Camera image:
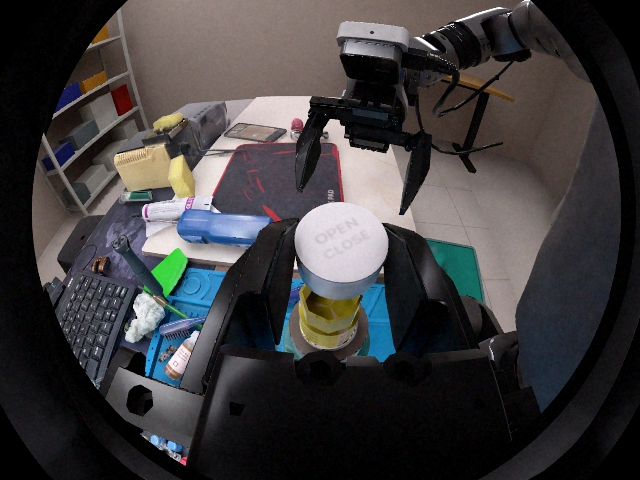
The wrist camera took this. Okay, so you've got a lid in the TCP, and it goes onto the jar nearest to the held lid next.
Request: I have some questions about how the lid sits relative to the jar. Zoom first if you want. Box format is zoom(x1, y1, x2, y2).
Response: zoom(240, 190, 420, 370)
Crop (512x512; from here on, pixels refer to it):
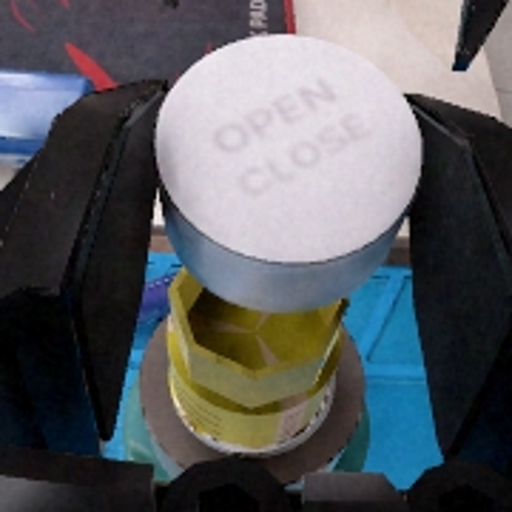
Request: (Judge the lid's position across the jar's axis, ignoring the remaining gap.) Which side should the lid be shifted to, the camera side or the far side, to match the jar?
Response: The camera side, 4.2 mm.
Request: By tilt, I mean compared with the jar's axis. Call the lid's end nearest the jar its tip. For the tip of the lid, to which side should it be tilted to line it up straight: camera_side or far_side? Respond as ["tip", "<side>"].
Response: ["tip", "camera_side"]
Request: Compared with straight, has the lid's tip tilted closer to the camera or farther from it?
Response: Farther from the camera.
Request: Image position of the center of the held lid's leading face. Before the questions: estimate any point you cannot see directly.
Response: [281, 200]
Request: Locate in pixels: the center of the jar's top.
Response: [259, 295]
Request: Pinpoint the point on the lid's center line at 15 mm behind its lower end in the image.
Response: [288, 145]
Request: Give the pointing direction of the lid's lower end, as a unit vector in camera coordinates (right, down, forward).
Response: [0.00, 0.53, 0.85]
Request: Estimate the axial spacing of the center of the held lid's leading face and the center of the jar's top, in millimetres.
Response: 21.7 mm
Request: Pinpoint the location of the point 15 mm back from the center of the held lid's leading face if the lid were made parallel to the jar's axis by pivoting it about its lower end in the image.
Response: [289, 131]
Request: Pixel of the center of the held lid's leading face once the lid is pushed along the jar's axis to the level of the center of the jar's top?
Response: [271, 274]
